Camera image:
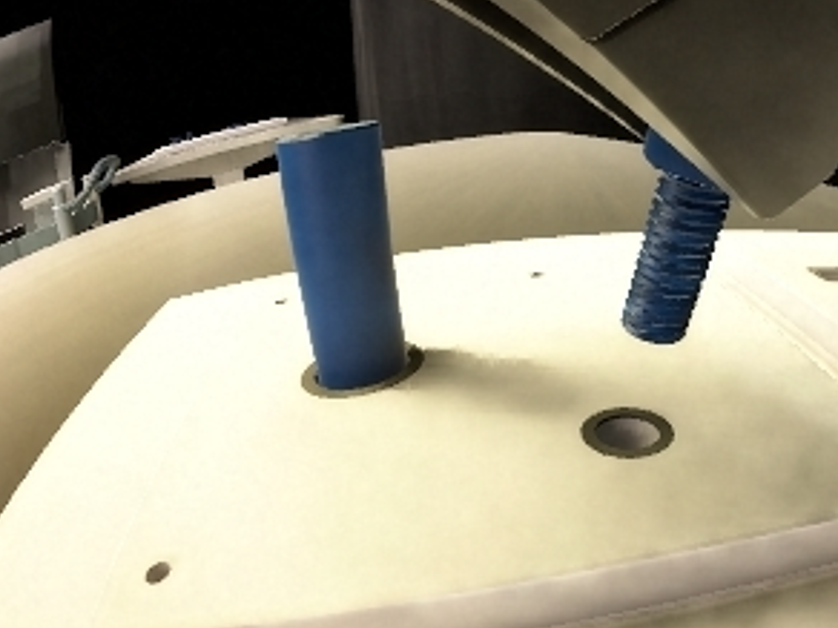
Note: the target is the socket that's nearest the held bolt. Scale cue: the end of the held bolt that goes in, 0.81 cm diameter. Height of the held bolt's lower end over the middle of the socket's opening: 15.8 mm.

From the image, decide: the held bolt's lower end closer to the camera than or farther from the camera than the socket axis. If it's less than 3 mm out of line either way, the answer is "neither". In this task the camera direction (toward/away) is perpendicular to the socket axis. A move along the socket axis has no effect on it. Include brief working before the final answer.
Leading end at [653, 326], socket at [627, 431]
Gap along the axis ≈ 15.8 mm
Pushed straight in, it lands at [647, 435]
Its miss has a component of 3.7 px closer to the camera
Scale that way ≈ 4.05 px/mm
Offset = 3.7 / 4.05 = 0.9 mm
Answer: neither
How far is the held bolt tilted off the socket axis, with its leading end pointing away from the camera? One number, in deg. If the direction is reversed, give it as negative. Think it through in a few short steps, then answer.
If it were straight, the held bolt would be seen about 67° from end-on
It's seen about 60° from end-on
Its tail end leans 67 - 60 = 7° closer to the camera, so its leading end points farther from the camera
Answer: 7
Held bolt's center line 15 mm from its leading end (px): [687, 213]
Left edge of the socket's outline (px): [594, 429]
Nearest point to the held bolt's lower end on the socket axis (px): [631, 322]
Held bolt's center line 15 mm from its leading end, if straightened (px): [659, 204]
